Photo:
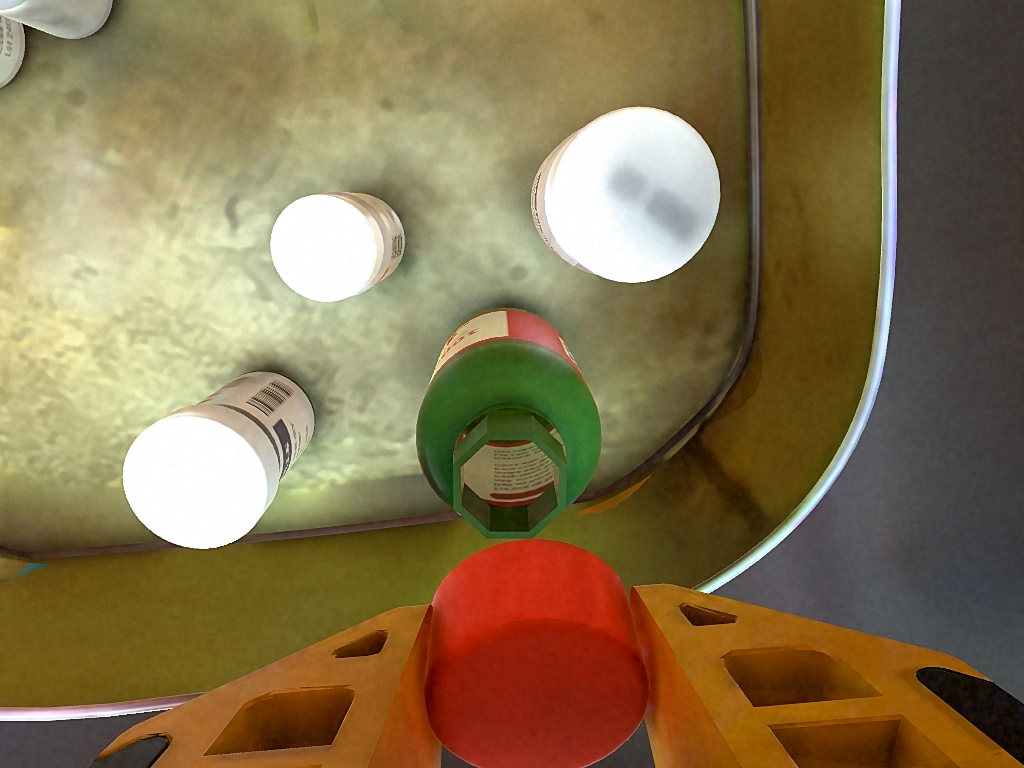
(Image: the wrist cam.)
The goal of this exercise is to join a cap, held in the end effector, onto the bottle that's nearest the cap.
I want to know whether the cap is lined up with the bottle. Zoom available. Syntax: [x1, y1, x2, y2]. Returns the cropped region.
[320, 378, 710, 768]
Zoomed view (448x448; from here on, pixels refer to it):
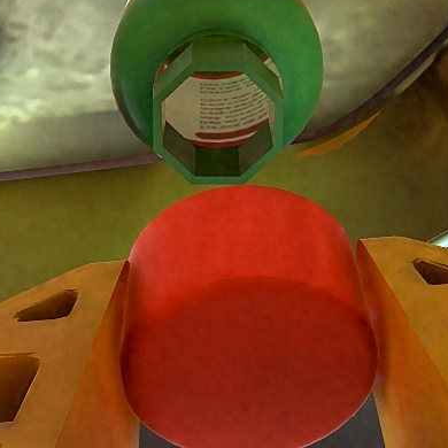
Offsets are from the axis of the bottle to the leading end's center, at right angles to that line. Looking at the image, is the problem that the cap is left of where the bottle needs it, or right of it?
It's right of it.
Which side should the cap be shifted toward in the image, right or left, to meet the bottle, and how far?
Left, 2.0 mm
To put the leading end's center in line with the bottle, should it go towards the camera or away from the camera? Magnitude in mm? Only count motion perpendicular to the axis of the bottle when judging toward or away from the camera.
towards, 5.1 mm
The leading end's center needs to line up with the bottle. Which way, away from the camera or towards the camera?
towards
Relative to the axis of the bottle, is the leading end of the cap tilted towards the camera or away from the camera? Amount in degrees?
towards, 12 degrees
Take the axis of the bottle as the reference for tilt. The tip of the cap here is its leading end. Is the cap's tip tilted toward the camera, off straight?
Yes.
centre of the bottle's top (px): [217, 125]
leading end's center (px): [241, 273]
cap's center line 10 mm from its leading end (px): [246, 341]
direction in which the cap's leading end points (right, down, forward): [-0.04, -0.44, 0.90]
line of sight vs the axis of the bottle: 23 degrees
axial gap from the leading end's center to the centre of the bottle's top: 33.5 mm
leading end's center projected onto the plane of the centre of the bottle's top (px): [231, 154]
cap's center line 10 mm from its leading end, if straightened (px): [245, 326]
